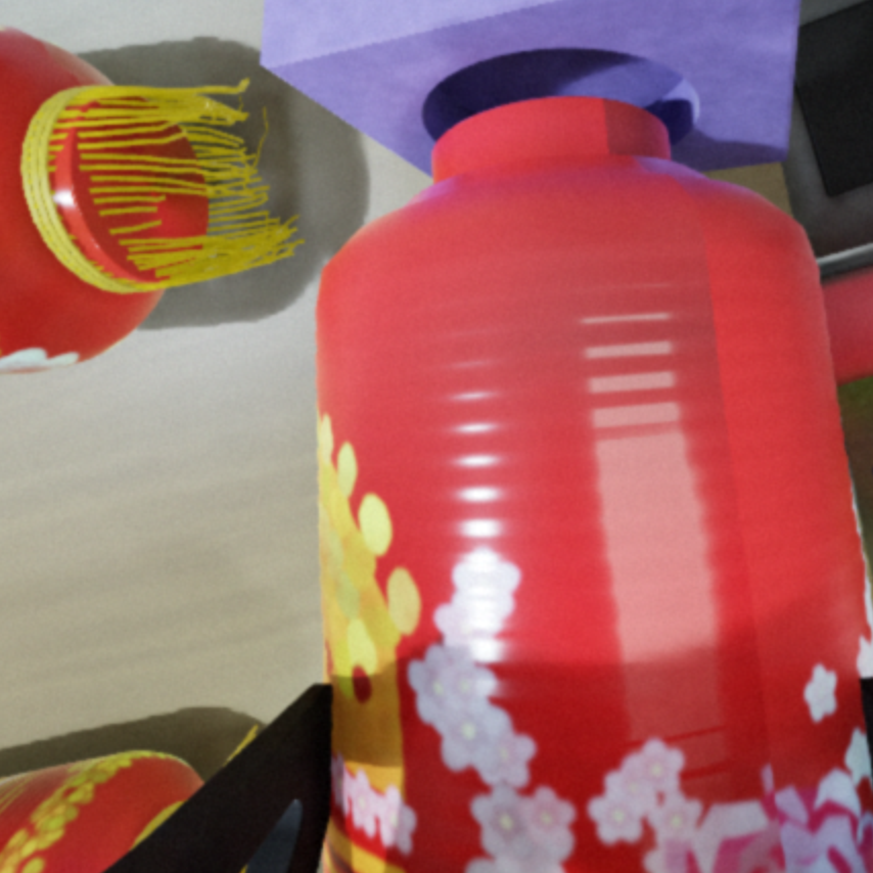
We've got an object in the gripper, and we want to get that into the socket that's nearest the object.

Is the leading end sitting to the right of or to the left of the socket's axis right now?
left
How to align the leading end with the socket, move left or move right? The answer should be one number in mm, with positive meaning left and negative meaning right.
-2.5
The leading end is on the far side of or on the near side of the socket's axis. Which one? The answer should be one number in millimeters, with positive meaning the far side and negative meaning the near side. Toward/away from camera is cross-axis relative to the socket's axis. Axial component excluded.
8.0
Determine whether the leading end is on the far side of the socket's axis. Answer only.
yes
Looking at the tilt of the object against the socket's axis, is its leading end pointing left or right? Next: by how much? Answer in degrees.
left, 4 degrees
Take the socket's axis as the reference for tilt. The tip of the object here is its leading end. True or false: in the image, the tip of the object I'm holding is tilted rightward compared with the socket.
False
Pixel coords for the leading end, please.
(550, 151)
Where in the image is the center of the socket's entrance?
(560, 124)
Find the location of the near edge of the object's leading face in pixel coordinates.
(548, 94)
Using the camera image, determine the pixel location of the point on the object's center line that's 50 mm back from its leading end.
(569, 359)
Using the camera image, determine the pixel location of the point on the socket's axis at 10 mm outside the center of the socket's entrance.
(561, 166)
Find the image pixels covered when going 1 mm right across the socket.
4.4
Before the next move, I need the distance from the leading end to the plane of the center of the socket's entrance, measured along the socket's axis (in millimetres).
3.0 mm
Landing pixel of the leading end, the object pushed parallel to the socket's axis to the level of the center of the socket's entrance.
(550, 139)
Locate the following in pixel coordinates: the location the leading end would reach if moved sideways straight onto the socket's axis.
(560, 137)
